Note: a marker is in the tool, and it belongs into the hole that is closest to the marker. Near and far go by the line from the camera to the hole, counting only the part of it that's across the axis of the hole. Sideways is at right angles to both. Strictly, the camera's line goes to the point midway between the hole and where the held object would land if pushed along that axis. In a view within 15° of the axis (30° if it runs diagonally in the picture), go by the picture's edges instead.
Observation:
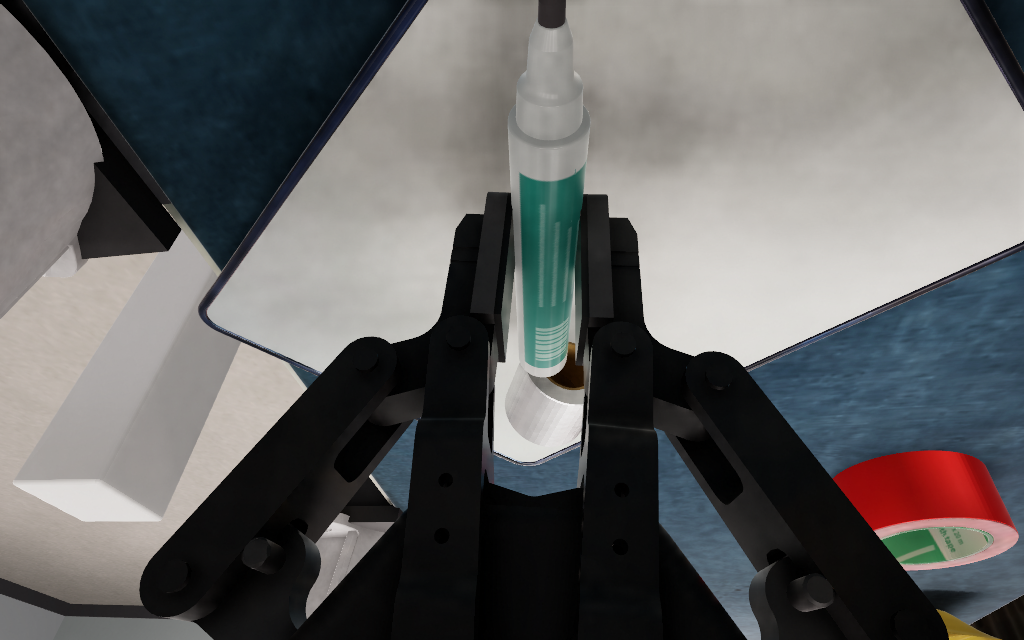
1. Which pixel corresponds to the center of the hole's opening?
[568, 364]
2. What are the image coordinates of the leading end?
[542, 356]
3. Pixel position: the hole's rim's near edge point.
[559, 384]
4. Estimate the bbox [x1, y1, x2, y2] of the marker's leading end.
[518, 335, 566, 377]
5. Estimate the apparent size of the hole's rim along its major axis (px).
54 px
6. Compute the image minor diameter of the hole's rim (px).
42 px
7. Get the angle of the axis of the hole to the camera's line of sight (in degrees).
39 deg
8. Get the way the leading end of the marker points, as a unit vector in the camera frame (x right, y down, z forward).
[0.03, 0.51, 0.86]
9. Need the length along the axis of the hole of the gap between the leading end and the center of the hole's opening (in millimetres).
7.1 mm
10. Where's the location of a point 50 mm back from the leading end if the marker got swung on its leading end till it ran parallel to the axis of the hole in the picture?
[587, 258]
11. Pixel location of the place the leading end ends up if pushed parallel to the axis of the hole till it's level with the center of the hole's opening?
[537, 367]
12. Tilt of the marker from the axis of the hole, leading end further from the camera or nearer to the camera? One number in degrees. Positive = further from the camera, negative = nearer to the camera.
13
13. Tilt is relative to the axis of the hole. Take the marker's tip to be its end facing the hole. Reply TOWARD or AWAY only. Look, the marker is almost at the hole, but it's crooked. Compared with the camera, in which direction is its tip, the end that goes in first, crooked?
AWAY
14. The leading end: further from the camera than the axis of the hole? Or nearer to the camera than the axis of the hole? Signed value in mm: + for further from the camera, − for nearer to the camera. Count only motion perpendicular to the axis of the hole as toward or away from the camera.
-7.3
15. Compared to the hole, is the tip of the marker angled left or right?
Right.
